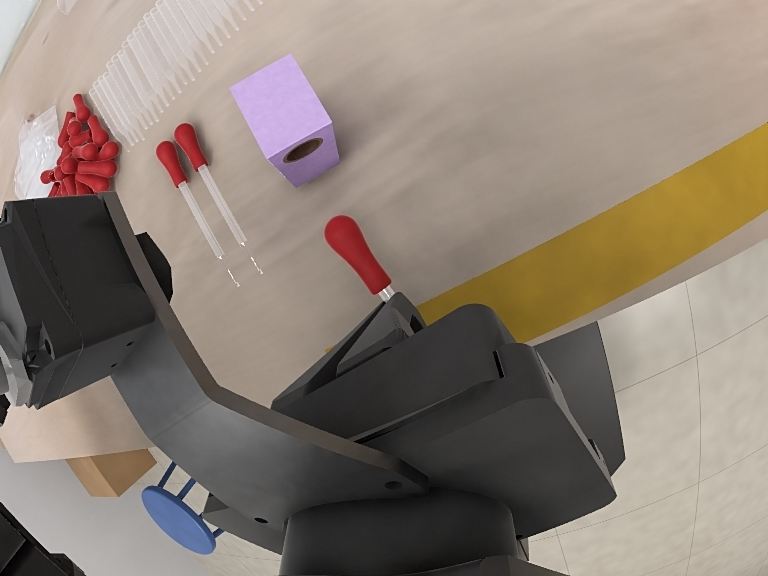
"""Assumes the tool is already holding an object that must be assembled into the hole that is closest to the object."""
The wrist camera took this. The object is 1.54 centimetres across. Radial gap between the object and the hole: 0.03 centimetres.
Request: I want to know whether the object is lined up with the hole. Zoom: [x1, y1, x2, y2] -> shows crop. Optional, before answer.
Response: [170, 80, 450, 360]
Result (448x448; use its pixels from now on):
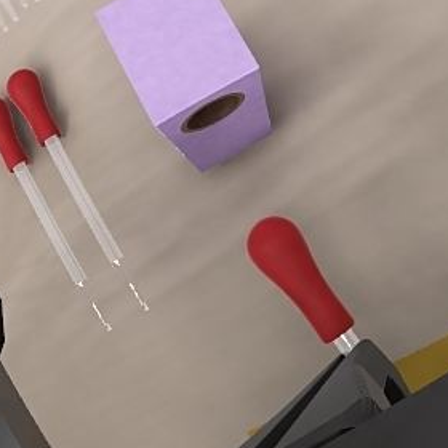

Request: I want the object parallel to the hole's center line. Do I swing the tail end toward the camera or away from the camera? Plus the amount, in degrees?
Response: 0.0°

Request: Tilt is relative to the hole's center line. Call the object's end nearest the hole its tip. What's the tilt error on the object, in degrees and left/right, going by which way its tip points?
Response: 7.0° left

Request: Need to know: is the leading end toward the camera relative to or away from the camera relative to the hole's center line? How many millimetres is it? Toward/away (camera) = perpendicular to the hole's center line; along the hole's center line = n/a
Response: away, 5 mm

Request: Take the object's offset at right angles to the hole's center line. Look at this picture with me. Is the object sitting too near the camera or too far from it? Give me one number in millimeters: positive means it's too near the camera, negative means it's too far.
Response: -5 mm
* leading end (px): (258, 221)
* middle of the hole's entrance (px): (213, 112)
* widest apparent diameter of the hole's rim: 60 px
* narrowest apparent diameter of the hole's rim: 18 px
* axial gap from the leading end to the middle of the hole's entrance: 32 mm
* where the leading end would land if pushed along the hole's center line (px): (203, 124)
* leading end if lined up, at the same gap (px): (269, 213)
